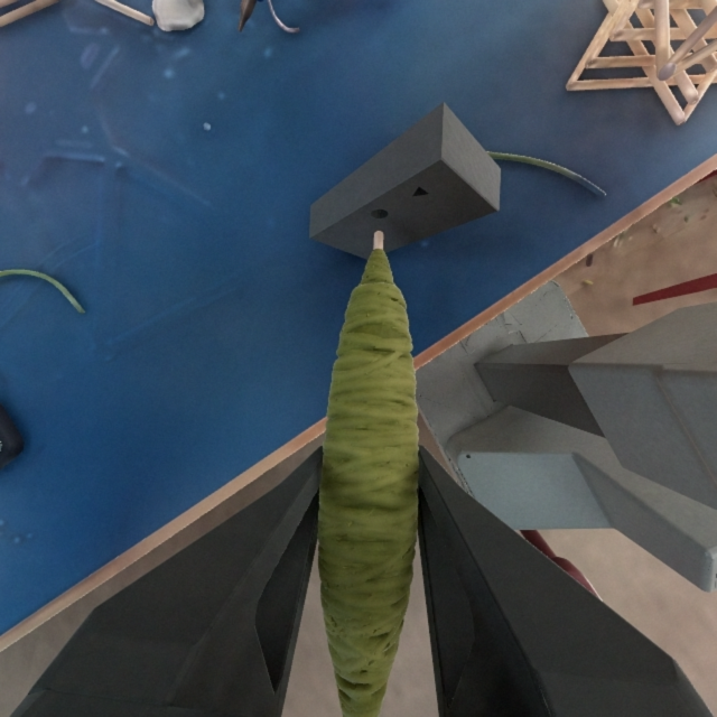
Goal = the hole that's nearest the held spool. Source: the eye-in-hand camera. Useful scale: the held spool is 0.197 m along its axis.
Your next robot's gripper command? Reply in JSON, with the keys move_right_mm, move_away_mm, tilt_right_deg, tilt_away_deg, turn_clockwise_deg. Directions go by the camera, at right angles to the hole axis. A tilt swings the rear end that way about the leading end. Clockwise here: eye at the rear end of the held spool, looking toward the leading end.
{"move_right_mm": -0.1, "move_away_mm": 3.0, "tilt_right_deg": 0, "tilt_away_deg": 13, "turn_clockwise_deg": 0}
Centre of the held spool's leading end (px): (378, 233)
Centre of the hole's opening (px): (379, 214)
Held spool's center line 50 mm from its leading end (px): (375, 335)
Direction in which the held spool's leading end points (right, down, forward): [0.05, -0.97, 0.23]
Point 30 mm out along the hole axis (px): (376, 276)
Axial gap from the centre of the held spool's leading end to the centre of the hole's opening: 10.6 mm
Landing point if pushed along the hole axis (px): (379, 210)
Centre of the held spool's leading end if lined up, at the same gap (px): (378, 236)
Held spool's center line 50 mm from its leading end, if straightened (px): (374, 340)
